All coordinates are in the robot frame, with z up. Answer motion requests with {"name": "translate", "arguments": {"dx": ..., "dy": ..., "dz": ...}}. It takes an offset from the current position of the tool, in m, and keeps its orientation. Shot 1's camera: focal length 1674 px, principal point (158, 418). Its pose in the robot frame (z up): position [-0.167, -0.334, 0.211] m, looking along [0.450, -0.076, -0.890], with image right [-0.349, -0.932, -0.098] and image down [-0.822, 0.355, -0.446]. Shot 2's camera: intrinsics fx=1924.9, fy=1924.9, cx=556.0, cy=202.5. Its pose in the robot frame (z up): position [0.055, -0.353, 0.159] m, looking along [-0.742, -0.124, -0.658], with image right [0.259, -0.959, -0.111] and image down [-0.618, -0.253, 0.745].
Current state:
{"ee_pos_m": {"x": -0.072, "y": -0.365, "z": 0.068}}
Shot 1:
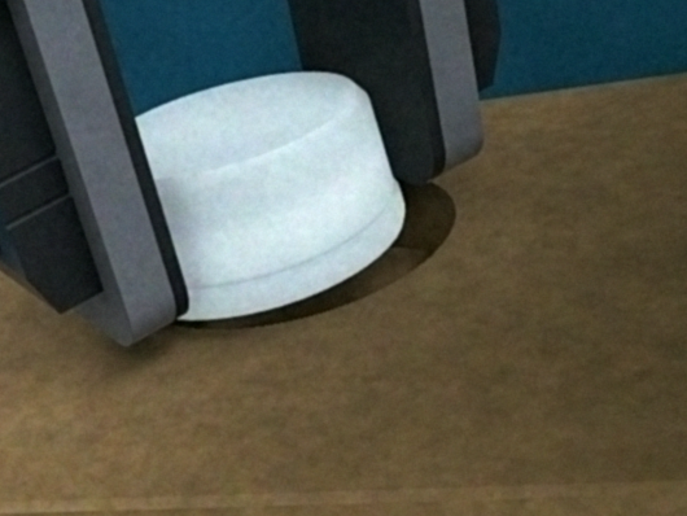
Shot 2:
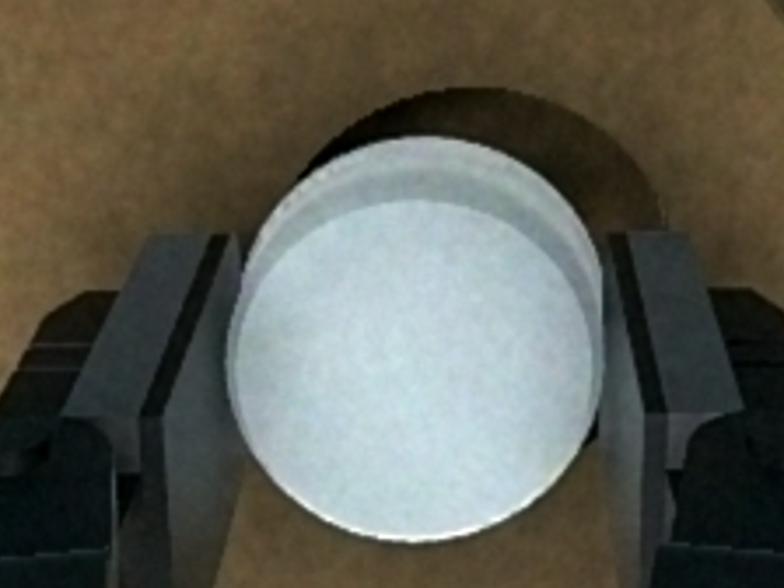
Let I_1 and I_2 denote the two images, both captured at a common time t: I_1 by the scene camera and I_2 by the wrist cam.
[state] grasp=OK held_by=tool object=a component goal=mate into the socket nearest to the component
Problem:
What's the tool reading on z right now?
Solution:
0.068 m
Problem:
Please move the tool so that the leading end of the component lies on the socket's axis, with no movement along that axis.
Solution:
{"name": "translate", "arguments": {"dx": 0.002, "dy": -0.004, "dz": -0.001}}
